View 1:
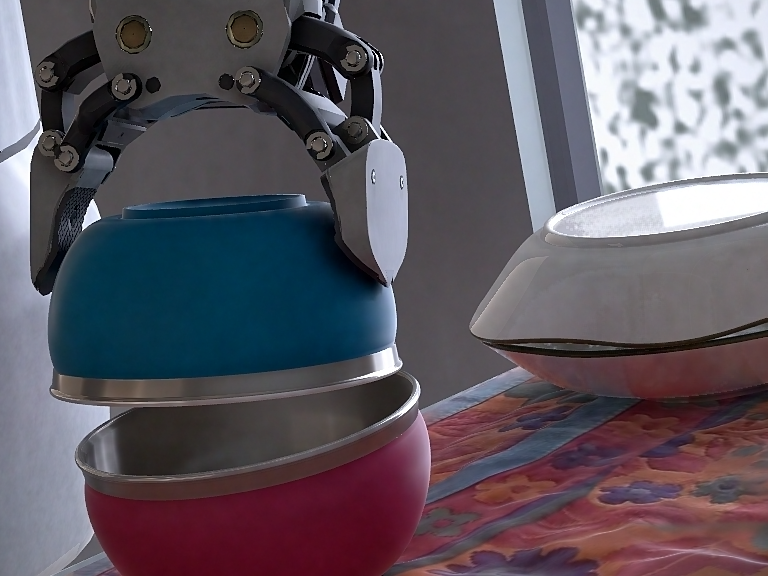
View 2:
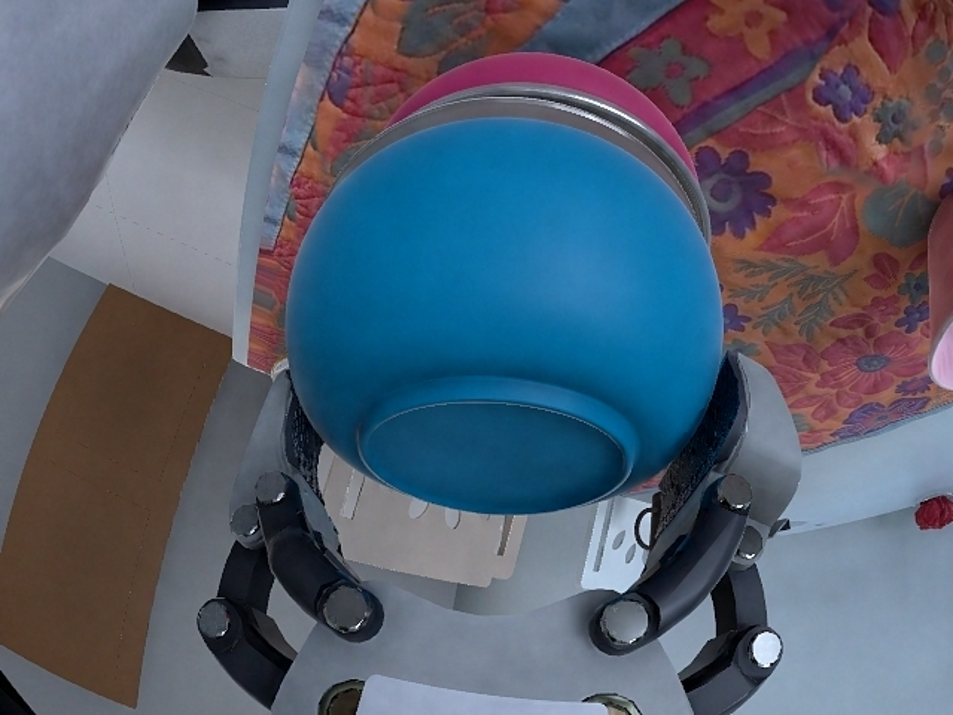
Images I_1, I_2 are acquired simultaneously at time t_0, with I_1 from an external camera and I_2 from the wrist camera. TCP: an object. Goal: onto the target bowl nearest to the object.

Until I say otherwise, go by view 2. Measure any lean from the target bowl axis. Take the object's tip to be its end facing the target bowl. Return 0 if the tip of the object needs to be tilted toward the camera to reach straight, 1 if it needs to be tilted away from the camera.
0
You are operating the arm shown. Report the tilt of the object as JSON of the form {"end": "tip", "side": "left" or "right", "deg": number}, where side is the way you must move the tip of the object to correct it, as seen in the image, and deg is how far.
{"end": "tip", "side": "right", "deg": 4}
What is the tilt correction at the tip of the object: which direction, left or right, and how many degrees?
Right, 4°
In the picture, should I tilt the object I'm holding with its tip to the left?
No
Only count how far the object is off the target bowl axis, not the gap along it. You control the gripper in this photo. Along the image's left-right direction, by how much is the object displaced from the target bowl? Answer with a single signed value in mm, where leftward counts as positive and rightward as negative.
+4.9 mm
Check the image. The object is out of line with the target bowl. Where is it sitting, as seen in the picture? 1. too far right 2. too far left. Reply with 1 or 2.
2
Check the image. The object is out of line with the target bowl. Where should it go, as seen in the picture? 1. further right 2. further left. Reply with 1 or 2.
1
